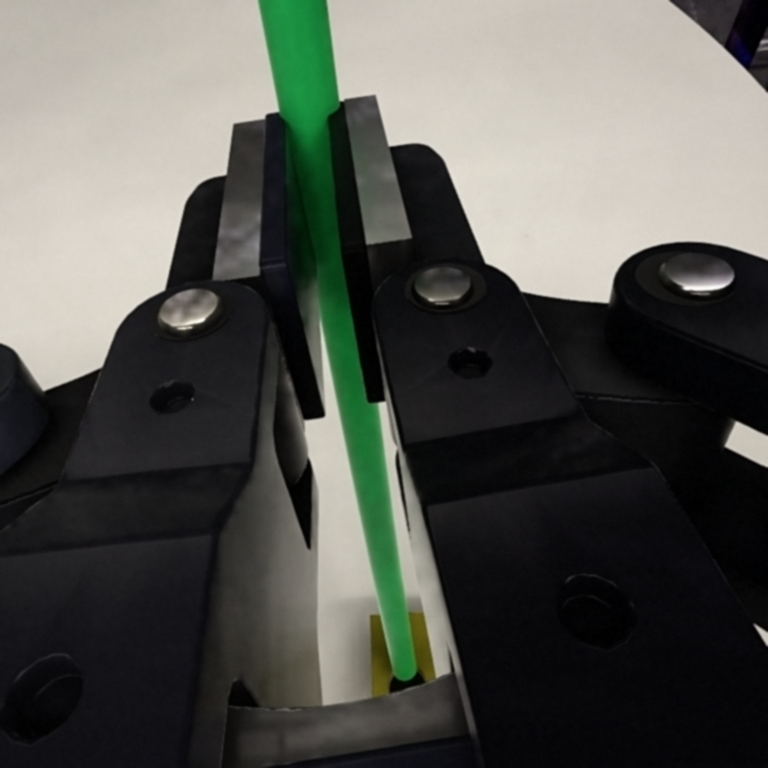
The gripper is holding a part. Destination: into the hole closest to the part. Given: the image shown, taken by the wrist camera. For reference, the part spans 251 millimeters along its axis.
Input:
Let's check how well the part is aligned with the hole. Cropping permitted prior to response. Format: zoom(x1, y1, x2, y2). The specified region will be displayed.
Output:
zoom(350, 620, 470, 740)
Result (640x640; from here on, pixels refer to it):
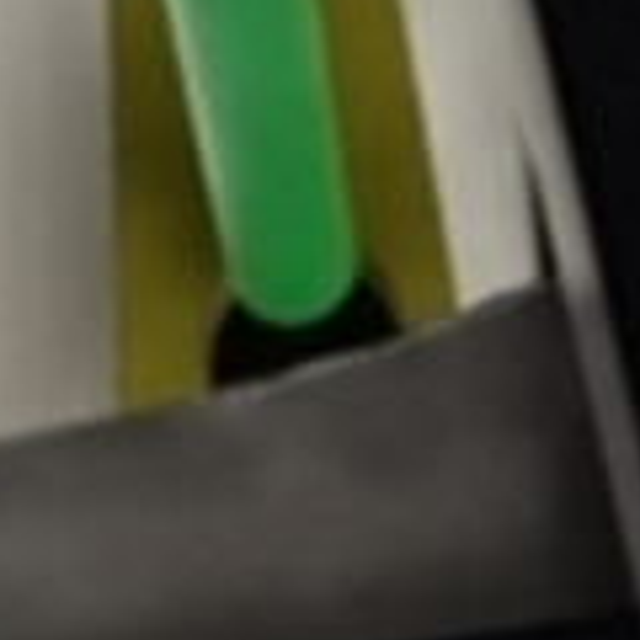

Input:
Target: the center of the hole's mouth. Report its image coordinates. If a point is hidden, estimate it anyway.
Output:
[304, 339]

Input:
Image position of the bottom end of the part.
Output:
[291, 261]

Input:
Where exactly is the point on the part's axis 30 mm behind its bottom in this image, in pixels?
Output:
[258, 52]

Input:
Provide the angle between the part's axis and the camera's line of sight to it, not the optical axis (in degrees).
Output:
21°

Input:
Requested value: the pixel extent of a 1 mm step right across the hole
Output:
15.7

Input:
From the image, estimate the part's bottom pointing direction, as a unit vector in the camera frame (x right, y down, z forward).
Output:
[0.09, 0.71, 0.70]

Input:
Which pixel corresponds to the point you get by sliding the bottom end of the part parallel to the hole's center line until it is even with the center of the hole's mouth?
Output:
[293, 270]

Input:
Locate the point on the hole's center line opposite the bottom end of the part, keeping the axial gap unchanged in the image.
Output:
[303, 331]

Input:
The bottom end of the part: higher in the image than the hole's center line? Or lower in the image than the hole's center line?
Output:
Higher

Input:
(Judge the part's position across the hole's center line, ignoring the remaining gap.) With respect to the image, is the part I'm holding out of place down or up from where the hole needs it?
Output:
up

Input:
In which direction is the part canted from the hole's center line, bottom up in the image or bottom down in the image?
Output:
Down

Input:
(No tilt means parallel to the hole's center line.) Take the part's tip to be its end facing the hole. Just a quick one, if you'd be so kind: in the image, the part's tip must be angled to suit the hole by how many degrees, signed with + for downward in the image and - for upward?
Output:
-15°

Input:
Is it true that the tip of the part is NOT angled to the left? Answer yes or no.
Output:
yes

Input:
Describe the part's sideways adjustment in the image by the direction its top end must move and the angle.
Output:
Right, 2°

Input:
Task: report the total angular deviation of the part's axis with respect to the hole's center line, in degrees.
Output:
15°
